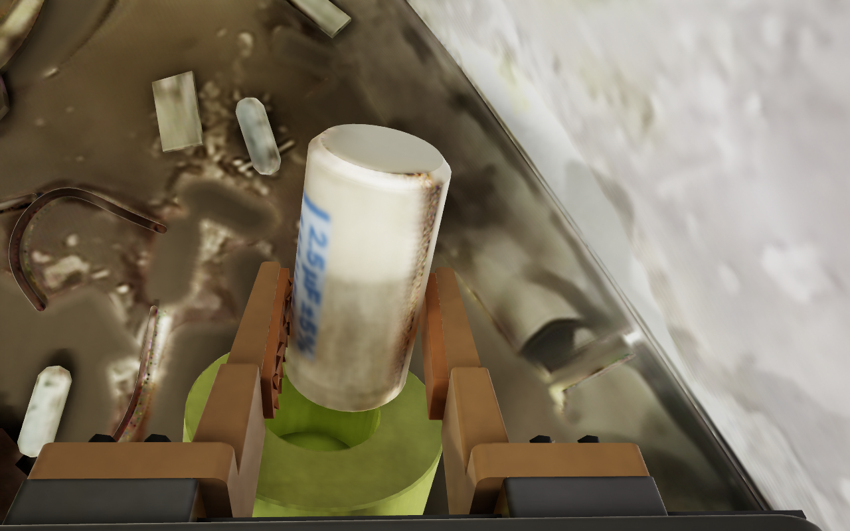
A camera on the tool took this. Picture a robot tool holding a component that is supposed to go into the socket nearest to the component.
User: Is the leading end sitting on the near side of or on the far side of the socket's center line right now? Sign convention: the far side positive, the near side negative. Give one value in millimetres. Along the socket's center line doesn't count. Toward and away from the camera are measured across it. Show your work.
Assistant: Leading end at [345, 370], socket at [321, 407]
Gap along the axis ≈ 17.4 mm
Pushed straight in, it lands at [334, 424]
Its miss has a component of 14.3 px to the near side
Scale that way ≈ 2.56 px/mm
Offset = 14.3 / 2.56 = 5.6 mm
Final answer: -5.6
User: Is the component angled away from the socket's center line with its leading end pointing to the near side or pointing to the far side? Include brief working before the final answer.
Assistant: If it were straight, the component would be seen about 54° from end-on
It's seen about 49° from end-on
Its rear end leans 54 - 49 = 5° to the near side, so its leading end points to the far side
Final answer: far side
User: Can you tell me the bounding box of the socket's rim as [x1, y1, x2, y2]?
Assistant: [259, 370, 380, 450]
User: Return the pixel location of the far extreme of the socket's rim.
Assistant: [328, 371]
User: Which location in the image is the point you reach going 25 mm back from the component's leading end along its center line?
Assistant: [361, 287]
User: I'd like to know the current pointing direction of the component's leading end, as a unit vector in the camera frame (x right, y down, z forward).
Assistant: [-0.21, 0.84, 0.50]
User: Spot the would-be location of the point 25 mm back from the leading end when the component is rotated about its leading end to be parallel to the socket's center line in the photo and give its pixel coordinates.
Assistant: [363, 282]
